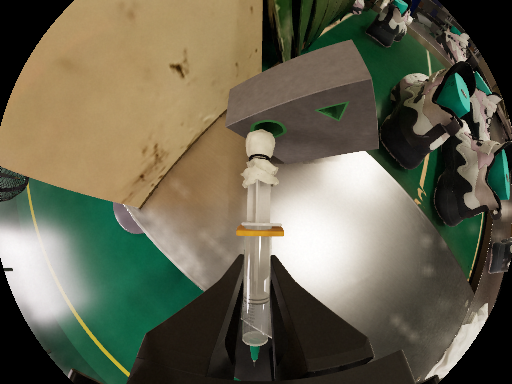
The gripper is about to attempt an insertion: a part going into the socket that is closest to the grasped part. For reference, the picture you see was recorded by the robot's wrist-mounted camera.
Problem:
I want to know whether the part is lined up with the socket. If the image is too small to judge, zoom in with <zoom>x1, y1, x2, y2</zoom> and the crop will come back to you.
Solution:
<zoom>180, 80, 330, 230</zoom>
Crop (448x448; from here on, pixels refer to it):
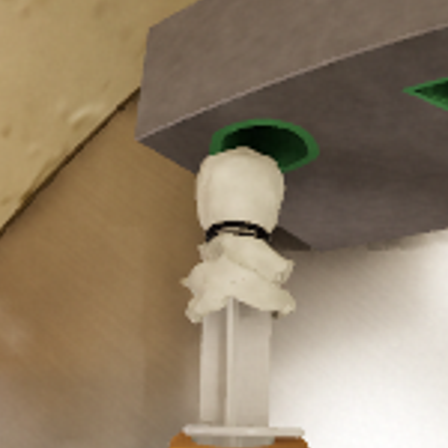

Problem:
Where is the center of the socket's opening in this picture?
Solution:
(264, 149)

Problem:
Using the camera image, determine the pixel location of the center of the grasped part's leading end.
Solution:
(241, 158)

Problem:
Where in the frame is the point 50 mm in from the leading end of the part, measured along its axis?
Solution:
(236, 383)

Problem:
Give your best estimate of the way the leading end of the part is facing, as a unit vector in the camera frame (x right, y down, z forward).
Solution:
[0.02, -0.98, 0.20]

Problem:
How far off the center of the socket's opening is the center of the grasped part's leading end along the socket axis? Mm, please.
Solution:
3.7 mm

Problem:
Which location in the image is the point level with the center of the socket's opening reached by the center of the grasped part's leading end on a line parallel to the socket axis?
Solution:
(241, 144)

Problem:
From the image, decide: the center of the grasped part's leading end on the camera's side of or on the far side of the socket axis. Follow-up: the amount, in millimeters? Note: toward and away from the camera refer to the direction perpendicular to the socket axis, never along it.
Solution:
Camera's side, 2.2 mm

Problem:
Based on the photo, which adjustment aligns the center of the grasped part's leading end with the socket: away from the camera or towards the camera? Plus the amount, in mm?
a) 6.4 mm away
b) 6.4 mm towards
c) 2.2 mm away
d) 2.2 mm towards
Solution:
c
